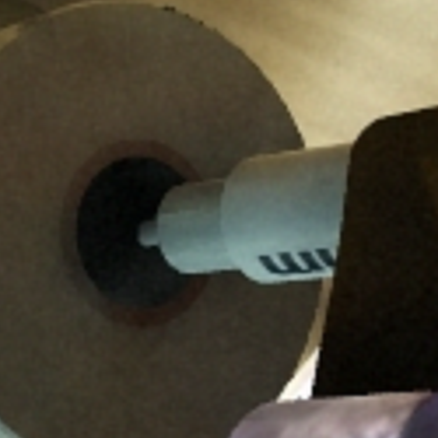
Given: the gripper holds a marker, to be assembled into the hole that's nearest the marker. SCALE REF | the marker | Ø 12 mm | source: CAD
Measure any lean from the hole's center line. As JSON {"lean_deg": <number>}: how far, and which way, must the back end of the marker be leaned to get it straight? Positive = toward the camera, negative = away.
{"lean_deg": 13}
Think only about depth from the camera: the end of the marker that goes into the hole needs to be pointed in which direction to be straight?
Away from the camera
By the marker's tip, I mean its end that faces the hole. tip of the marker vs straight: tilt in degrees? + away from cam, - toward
-13°
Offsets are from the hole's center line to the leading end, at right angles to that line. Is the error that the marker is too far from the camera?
No
